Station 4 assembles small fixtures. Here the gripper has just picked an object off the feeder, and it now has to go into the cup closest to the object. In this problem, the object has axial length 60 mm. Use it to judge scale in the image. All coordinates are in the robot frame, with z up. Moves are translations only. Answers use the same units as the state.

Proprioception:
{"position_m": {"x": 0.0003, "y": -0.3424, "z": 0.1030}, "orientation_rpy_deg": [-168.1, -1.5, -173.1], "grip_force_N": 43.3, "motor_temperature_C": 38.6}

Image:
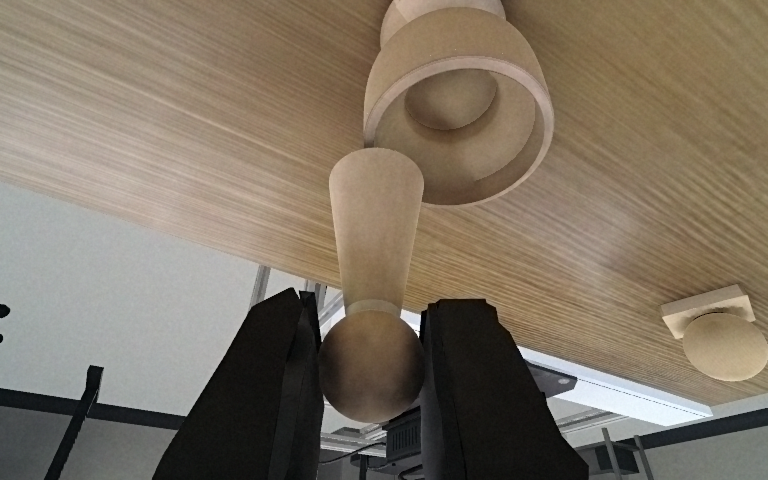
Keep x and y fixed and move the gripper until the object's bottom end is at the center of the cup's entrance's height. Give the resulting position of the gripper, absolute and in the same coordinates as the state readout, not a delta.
{"x": 0.0003, "y": -0.3424, "z": 0.0978}
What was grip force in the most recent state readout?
43.3 N
